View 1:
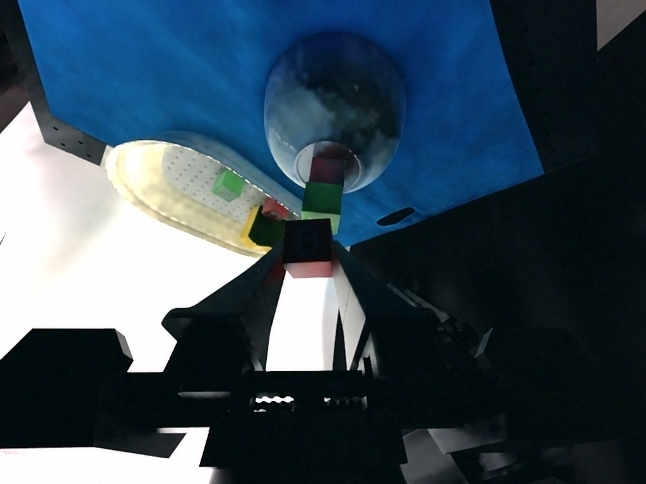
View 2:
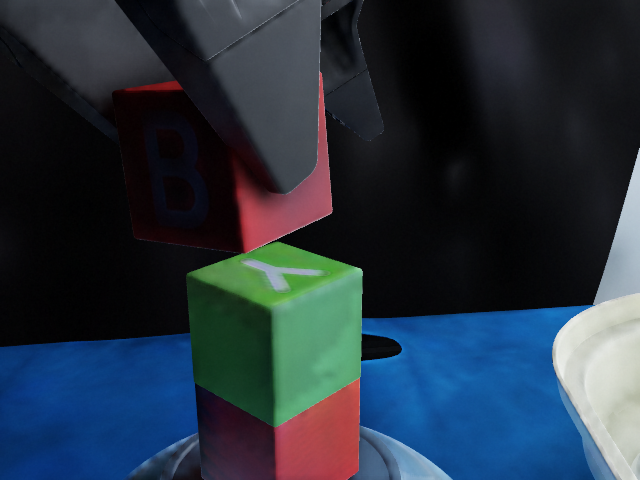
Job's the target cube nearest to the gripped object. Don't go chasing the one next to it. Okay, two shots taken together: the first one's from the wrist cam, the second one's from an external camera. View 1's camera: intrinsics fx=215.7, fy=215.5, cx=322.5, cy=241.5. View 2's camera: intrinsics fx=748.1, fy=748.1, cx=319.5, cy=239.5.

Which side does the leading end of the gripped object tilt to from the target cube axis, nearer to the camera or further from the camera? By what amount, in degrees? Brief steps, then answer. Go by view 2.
Leading end at [235, 226]
10 mm back along its center line: [230, 179]
If it were straight, that would be at [233, 179]
The difference has a component of 0.8 px further from the camera
At about 1.3 px/mm, that's 0.8 / 1.3 = 0.6 mm
Its back end leans asin(0.6 / 10) = 3° that way, so its leading end points nearer to the camera
Final answer: Nearer, 3 degrees

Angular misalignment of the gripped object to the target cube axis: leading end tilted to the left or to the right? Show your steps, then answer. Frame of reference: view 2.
Leading end at [235, 226]
10 mm back along its center line: [230, 179]
If it were straight, that would be at [233, 179]
The difference has a component of 3.3 px to the left
At about 4.98 px/mm, that's 3.3 / 4.98 = 0.7 mm
Its back end leans asin(0.7 / 10) = 4° that way, so its leading end points to the right
Final answer: Right

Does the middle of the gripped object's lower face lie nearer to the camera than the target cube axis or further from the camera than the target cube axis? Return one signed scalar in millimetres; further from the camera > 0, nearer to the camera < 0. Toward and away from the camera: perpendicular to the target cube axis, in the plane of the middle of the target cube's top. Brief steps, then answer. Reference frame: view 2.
View 2: leading end at [235, 226], target cube at [274, 270]
View 1: leading end at [310, 230], target cube at [319, 223]
Let g be the gap along the axis, d the offset away from view 2's camera, and s the offset to the right in view 2
s ≈ -8.1 mm
In view 2 it looks 9.3 mm out along the axis: 0.93 g + 0.38 d + 0.01 s = 9.3
In view 1 it looks -5.7 mm across the axis (right is positive): 0.76 d - 0.65 s = -5.7
Solving: g = 16.0 mm, d = -14.4 mm
Final answer: -14.4

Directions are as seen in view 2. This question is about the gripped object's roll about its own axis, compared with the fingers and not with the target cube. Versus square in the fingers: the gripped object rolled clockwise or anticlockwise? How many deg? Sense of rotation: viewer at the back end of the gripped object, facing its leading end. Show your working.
Across its leading end, its midline runs from [183, 220] to [293, 233]
Square in the fingers, that would run from [190, 218] to [286, 236]
So it's rolled about 8° anticlockwise
Final answer: Anticlockwise, 8 degrees

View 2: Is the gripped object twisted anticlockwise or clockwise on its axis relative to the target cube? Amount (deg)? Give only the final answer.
Anticlockwise, 9 degrees

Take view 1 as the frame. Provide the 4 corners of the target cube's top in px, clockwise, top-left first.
[300, 211], [340, 215], [336, 234], [302, 231]

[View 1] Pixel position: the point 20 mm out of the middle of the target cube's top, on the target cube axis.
[317, 246]

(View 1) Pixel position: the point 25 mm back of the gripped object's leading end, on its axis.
[309, 264]

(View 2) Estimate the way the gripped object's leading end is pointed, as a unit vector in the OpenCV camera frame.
[0.08, 0.96, 0.29]

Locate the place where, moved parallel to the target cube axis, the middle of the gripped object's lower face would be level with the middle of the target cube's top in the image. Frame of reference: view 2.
[239, 297]

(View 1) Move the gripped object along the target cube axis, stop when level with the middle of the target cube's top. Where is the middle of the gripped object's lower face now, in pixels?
[313, 211]

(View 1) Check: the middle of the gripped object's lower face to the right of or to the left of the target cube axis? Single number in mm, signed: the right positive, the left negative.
-6.0

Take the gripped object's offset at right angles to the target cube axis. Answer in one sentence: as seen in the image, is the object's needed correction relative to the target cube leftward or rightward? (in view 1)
Its needed correction is rightward.

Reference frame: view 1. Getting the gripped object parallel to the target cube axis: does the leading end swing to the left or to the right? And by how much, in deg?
Right, 5 degrees

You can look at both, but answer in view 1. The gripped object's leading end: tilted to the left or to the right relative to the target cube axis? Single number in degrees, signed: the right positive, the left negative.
-5

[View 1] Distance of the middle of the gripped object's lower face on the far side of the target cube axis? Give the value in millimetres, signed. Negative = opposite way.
-15.5

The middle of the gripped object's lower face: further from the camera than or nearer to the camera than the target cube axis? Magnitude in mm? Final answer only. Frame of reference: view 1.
Nearer, 15.5 mm
